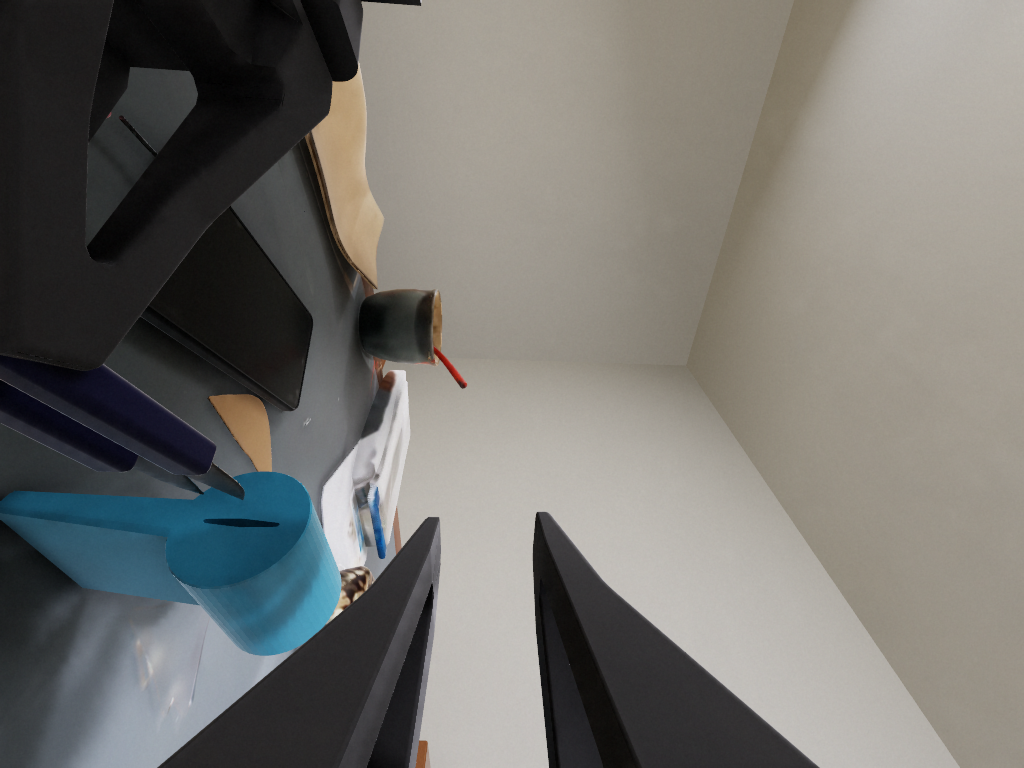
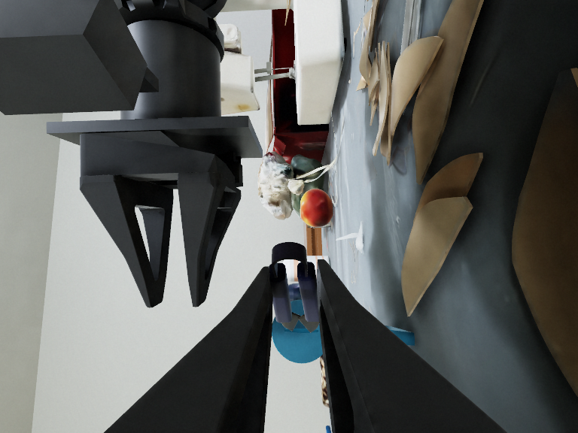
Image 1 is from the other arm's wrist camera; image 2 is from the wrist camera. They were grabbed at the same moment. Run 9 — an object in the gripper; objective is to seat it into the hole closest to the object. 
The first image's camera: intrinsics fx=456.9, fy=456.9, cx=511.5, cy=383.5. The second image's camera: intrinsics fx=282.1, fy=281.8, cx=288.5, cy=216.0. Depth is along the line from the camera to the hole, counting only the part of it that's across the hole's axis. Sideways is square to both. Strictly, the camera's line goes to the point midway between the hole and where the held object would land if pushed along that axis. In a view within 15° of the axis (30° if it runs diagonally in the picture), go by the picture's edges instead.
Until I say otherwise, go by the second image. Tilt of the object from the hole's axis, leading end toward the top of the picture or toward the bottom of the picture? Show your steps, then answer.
Leading end at (301, 331)
50 mm back along its center line: (297, 304)
If it were straight, that would be at (303, 343)
The difference has a component of 39.1 px toward the top of the picture
At about 2.28 px/mm, that's 39.1 / 2.28 = 17.1 mm
Its rear end leans asin(17.1 / 50) = 20° that way, so its leading end points toward the bottom of the picture
Final answer: Down
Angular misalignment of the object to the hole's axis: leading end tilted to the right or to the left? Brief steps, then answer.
Leading end at (301, 331)
50 mm back along its center line: (297, 304)
If it were straight, that would be at (303, 343)
The difference has a component of 5.9 px to the left
At about 2.14 px/mm, that's 5.9 / 2.14 = 2.8 mm
Its rear end leans asin(2.8 / 50) = 3° that way, so its leading end points to the right
Final answer: Right
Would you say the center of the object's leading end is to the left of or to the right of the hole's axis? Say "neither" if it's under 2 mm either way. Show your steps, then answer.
Leading end at (301, 331), hole at (301, 330)
Gap along the axis ≈ 14.3 mm
Pushed straight in, it lands at (301, 329)
Its miss has a component of 0.2 px to the left
Scale that way ≈ 1.49 px/mm
Offset = 0.2 / 1.49 = 0.1 mm
Final answer: neither
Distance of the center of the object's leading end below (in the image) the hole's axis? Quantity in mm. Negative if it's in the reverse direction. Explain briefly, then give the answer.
Leading end at (301, 331), hole at (301, 330)
Gap along the axis ≈ 14.3 mm
Pushed straight in, it lands at (301, 329)
Its miss has a component of 1.1 px toward the top of the picture
Scale that way ≈ 1.6 px/mm
Offset = 1.1 / 1.6 = 0.7 mm
Final answer: -0.7
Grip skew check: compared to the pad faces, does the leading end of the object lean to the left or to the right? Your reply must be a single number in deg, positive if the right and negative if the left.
2
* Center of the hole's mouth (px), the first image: (241, 522)
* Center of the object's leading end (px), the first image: (223, 496)
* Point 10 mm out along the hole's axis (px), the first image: (229, 503)
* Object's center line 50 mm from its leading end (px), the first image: (105, 425)
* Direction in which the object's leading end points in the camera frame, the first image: [-0.10, 0.48, 0.87]
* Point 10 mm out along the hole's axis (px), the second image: (301, 332)
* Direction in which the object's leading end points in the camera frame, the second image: [0.08, 0.60, 0.80]
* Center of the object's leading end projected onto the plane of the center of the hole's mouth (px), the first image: (240, 524)
